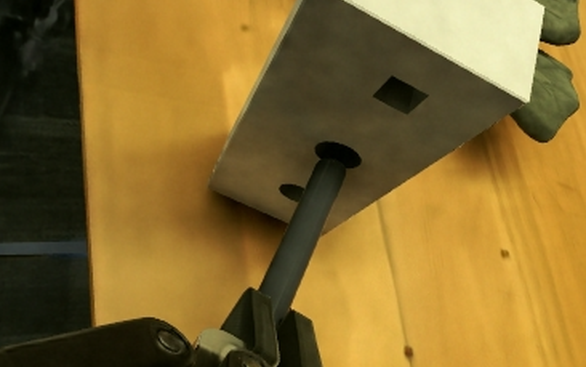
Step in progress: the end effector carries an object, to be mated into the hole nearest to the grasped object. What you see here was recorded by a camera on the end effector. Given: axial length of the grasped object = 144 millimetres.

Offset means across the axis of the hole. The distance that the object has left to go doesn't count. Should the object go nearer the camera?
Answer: Yes
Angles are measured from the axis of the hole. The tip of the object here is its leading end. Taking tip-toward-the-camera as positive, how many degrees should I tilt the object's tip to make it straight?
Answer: 6 degrees
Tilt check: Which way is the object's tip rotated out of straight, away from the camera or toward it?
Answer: The tip is rotated 6° away from the camera.
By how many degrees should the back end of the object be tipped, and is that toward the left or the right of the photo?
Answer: 4°, toward the right.
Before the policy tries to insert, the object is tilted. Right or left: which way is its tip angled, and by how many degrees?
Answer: Right, 4 degrees
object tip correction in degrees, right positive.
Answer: -4
